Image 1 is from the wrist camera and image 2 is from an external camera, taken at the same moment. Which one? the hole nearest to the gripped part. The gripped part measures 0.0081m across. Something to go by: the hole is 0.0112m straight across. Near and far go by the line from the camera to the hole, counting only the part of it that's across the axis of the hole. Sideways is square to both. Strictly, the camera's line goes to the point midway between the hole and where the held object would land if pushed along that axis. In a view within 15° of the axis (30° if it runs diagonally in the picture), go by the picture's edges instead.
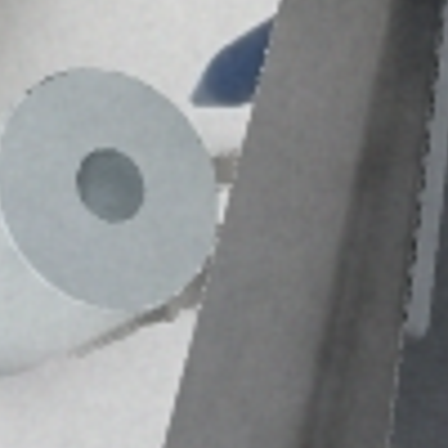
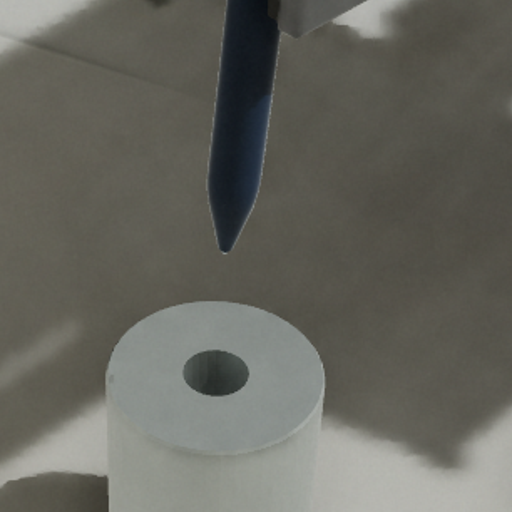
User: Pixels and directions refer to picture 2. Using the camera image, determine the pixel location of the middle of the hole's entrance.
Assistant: (215, 372)
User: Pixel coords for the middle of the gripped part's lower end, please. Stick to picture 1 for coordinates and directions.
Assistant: (192, 102)
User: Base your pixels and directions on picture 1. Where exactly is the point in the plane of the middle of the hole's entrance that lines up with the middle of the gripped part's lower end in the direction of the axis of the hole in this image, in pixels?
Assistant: (100, 166)
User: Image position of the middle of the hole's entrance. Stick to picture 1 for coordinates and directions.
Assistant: (111, 185)
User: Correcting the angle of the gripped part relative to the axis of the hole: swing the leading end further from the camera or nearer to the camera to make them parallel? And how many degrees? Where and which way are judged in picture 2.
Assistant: Further, 3°
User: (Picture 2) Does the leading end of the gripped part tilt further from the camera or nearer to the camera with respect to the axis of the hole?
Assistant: Nearer
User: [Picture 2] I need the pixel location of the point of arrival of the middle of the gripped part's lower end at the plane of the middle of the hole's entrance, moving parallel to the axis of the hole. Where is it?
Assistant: (218, 385)
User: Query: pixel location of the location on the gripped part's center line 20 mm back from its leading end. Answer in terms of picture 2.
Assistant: (238, 146)
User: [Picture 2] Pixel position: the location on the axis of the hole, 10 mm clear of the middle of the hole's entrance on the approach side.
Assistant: (217, 329)
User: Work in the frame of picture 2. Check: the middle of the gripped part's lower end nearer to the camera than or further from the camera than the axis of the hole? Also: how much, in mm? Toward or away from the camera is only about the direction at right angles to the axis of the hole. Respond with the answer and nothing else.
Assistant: Nearer, 3.1 mm
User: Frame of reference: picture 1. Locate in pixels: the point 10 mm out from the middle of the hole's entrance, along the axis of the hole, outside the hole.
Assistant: (141, 164)
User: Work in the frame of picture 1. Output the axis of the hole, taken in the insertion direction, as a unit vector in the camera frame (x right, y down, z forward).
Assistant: [-0.48, 0.43, 0.77]
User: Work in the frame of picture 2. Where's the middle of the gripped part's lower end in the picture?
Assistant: (224, 254)
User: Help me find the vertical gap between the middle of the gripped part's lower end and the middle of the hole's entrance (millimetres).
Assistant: 28.7 mm
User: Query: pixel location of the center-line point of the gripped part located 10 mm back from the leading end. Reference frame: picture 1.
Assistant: (227, 81)
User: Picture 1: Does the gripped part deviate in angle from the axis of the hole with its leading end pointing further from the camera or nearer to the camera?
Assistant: Further
